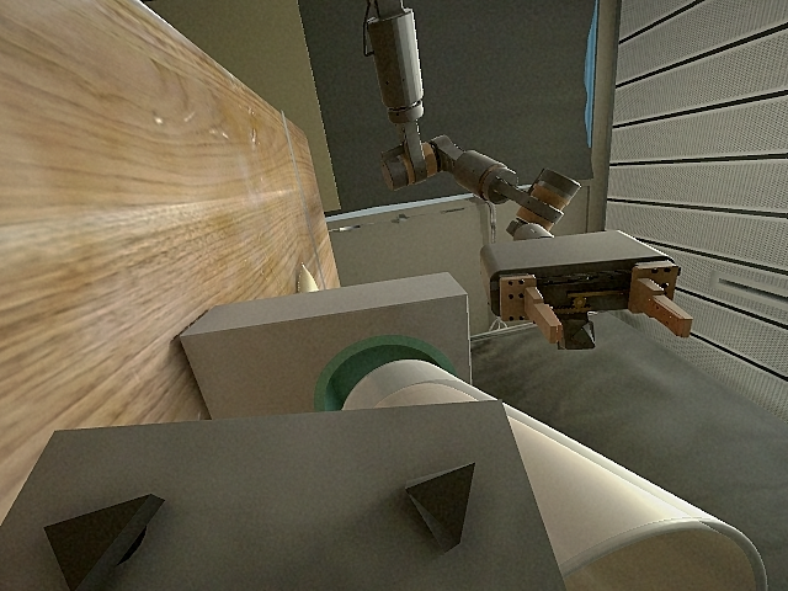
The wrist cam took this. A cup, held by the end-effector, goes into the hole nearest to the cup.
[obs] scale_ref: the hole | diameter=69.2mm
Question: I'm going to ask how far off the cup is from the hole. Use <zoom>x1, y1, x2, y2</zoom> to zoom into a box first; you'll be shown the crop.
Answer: <zoom>260, 250, 550, 540</zoom>
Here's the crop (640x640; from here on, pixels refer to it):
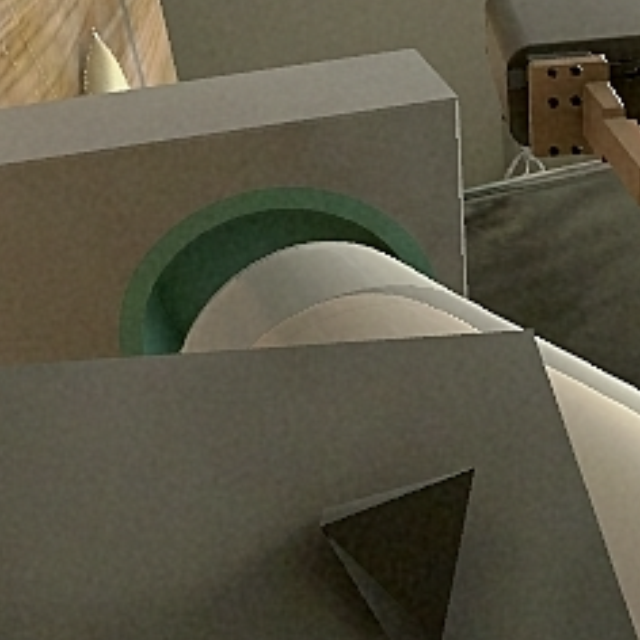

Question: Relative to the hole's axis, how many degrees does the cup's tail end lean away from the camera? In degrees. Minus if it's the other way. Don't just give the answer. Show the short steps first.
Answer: Leading end at (310, 366)
10 mm back along its center line: (325, 393)
If it were straight, that would be at (315, 399)
The difference has a component of 3.7 px towards the camera
At about 3.88 px/mm, that's 3.7 / 3.88 = 1.0 mm
Its tail end leans asin(1.0 / 10) = 6° that way, so its leading end points away from the camera
=> -6

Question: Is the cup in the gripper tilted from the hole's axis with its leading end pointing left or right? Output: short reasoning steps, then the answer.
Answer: Leading end at (310, 366)
10 mm back along its center line: (325, 393)
If it were straight, that would be at (315, 399)
The difference has a component of 10.9 px right
At about 4.89 px/mm, that's 10.9 / 4.89 = 2.2 mm
Its tail end leans asin(2.2 / 10) = 13° that way, so its leading end points left
=> left

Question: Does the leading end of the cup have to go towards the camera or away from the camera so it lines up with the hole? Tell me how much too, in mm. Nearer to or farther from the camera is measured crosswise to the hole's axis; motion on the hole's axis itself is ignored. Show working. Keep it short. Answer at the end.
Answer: Leading end at (310, 366), hole at (283, 332)
Gap along the axis ≈ 21.5 mm
Pushed straight in, it lands at (300, 306)
Its miss has a component of 23.2 px towards the camera
Scale that way ≈ 3.37 px/mm
Offset = 23.2 / 3.37 = 6.9 mm
=> away, 6.9 mm

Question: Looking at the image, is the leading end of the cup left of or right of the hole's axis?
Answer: right

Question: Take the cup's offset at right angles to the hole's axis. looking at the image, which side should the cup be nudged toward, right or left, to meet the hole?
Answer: left

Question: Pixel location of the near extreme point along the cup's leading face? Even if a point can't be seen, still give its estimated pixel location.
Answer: (290, 243)

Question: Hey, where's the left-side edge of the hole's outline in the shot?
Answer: (144, 353)

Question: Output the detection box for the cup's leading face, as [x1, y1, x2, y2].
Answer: [173, 238, 431, 485]

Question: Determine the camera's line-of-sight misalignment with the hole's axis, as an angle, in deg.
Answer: 38°
